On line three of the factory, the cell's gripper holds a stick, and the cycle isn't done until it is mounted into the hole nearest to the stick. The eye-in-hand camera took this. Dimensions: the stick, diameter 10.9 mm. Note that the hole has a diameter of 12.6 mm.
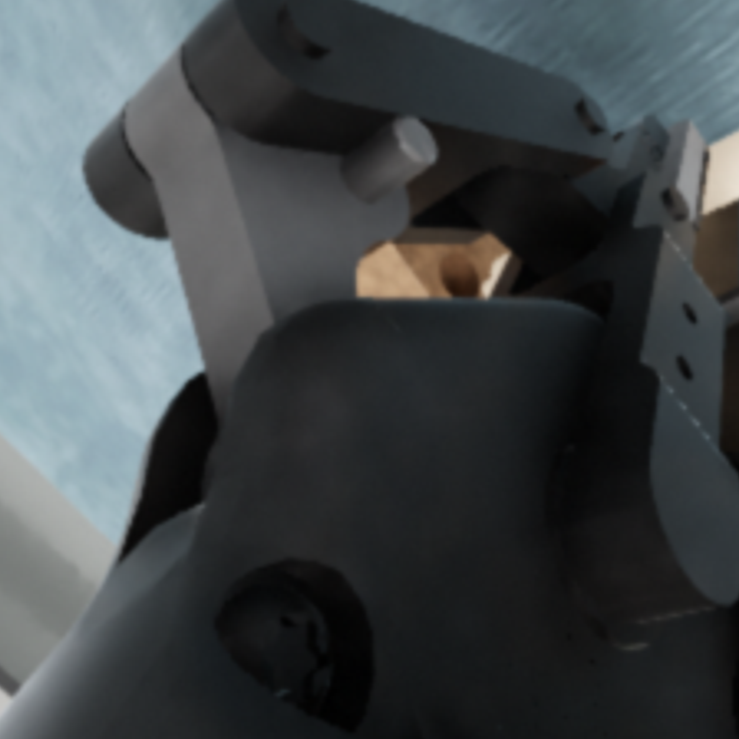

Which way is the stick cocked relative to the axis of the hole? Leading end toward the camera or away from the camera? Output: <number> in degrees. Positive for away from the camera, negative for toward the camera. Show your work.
Leading end at (486, 291)
50 mm back along its center line: (670, 199)
If it were straight, that would be at (665, 201)
The difference has a component of 5.9 px away from the camera
At about 2.29 px/mm, that's 5.9 / 2.29 = 2.6 mm
Its back end leans asin(2.6 / 50) = 3° that way, so its leading end points toward the camera
Final answer: -3
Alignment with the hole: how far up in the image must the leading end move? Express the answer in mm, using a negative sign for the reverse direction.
5.8
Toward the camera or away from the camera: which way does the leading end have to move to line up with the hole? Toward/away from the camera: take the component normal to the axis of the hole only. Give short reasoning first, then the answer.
Leading end at (486, 291), hole at (459, 277)
Gap along the axis ≈ 2.7 mm
Pushed straight in, it lands at (478, 295)
Its miss has a component of 8.4 px away from the camera
Scale that way ≈ 2.79 px/mm
Offset = 8.4 / 2.79 = 3.0 mm
Final answer: toward
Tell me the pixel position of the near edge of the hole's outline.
(443, 285)
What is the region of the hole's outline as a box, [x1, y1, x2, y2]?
[439, 252, 479, 303]
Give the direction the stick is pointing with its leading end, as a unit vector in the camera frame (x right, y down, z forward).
[-0.68, 0.40, 0.61]
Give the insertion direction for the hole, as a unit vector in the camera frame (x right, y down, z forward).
[-0.65, 0.40, 0.65]
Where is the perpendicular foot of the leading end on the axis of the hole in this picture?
(467, 273)
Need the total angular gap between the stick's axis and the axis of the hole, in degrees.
3°
